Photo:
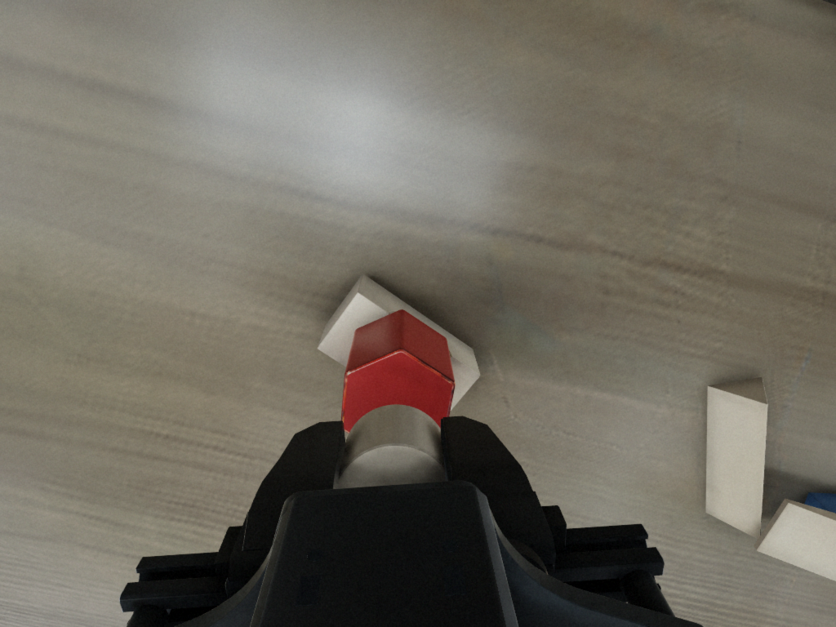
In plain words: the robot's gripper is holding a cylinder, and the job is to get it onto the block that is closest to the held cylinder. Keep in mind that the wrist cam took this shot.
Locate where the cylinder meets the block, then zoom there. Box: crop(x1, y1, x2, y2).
crop(250, 310, 510, 570)
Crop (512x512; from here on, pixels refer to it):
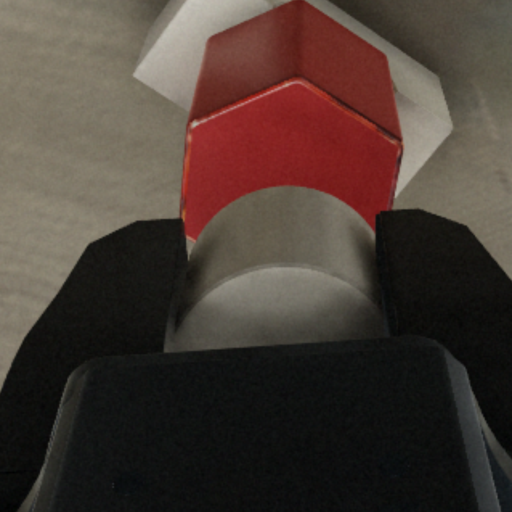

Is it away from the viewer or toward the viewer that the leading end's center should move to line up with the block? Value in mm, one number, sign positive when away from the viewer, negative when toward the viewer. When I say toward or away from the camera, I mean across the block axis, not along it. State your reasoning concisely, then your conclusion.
Leading end at (287, 282), block at (290, 190)
Gap along the axis ≈ 31.9 mm
Pushed straight on, it lands at (290, 175)
Its miss has a component of 14.8 px toward the viewer
Scale that way ≈ 5.18 px/mm
Offset = 14.8 / 5.18 = 2.9 mm
Answer: 2.9

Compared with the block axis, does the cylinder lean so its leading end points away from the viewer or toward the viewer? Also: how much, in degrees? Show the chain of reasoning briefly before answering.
If it were straight, the cylinder would be seen about 34° from end-on
It's seen about 22° from end-on
Its back end leans 34 - 22 = 12° toward the viewer, so its leading end points away from the viewer
Answer: away, 12°
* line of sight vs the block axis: 29°
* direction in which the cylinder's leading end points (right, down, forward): [-0.03, -0.13, 0.99]
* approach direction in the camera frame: [-0.02, -0.33, 0.94]
